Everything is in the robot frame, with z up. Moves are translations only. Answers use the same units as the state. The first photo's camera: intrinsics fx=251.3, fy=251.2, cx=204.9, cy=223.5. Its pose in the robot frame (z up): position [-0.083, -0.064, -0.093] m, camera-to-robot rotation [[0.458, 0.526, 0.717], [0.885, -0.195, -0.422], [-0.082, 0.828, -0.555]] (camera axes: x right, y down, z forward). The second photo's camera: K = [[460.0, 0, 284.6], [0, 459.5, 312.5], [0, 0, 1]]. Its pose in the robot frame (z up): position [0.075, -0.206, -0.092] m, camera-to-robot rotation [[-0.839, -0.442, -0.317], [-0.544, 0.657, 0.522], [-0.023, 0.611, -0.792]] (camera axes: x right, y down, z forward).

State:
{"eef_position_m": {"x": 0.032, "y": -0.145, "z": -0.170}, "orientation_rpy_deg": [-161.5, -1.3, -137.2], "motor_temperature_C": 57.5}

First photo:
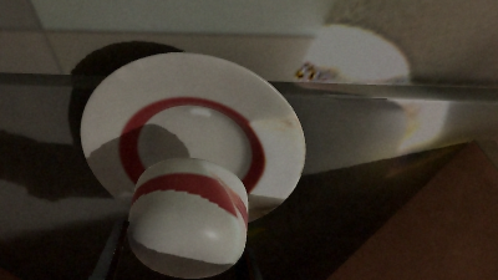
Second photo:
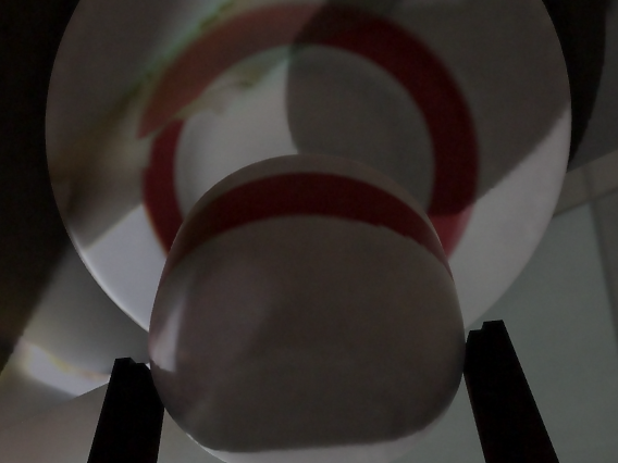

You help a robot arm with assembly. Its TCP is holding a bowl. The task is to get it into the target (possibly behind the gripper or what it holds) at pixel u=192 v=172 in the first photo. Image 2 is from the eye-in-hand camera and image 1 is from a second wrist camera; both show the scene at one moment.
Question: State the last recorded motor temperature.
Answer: 57.5 C
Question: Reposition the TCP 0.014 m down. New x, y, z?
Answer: {"x": 0.032, "y": -0.145, "z": -0.184}
